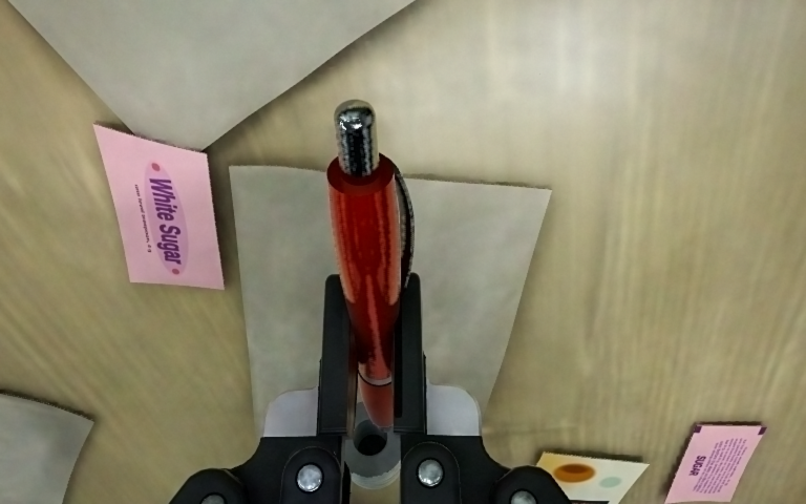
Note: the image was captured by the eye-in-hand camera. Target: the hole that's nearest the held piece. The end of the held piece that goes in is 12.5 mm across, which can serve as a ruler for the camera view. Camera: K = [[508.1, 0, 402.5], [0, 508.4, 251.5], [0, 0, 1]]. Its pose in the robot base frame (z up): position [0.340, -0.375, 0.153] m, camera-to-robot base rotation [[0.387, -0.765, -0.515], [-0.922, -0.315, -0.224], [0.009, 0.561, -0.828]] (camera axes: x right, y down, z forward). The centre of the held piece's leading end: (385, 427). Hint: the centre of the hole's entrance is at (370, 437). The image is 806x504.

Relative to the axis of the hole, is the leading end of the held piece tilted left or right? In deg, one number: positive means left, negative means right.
-1.0
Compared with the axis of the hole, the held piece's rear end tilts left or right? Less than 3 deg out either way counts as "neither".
neither
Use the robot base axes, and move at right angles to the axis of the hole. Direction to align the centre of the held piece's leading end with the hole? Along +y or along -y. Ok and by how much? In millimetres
+y, 5.5 mm
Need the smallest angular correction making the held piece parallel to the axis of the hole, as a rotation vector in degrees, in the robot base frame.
[3, -6, -1]
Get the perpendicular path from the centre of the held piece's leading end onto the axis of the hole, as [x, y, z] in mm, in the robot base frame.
[-2.8, 5.5, 1.0]
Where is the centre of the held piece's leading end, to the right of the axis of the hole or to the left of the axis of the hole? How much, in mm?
right, 6.2 mm
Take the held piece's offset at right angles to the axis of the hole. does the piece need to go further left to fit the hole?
yes
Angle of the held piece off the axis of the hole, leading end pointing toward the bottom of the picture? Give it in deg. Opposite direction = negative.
6.4
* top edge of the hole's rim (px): (370, 419)
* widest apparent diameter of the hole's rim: 37 px
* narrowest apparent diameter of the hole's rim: 34 px
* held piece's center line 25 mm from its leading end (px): (383, 401)
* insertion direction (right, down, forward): [-0.01, 0.51, 0.86]
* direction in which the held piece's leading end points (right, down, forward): [0.01, 0.61, 0.79]
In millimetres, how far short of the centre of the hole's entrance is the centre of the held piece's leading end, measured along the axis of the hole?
Hard to tell from nearly end-on: about 7 to 28 mm. A side view would settle it.
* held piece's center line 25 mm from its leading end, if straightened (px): (384, 409)
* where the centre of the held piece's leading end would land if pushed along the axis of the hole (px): (386, 434)
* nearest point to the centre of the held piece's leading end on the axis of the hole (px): (368, 430)
